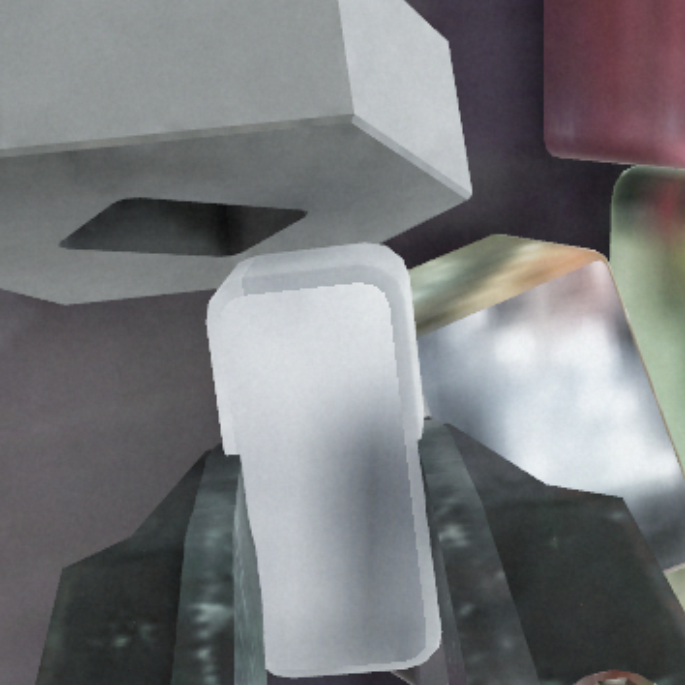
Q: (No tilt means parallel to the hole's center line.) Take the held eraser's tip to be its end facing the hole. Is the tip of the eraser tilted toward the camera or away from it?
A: toward
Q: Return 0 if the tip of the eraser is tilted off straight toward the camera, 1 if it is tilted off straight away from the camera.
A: 0
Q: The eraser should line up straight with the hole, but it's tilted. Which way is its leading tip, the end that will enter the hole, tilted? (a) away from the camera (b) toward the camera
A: b
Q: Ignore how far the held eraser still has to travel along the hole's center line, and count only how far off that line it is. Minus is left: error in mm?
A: 12.2 mm
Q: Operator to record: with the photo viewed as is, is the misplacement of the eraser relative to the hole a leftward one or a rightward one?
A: Rightward
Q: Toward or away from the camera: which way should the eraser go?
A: Away from the camera
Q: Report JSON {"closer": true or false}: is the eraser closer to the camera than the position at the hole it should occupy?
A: {"closer": true}
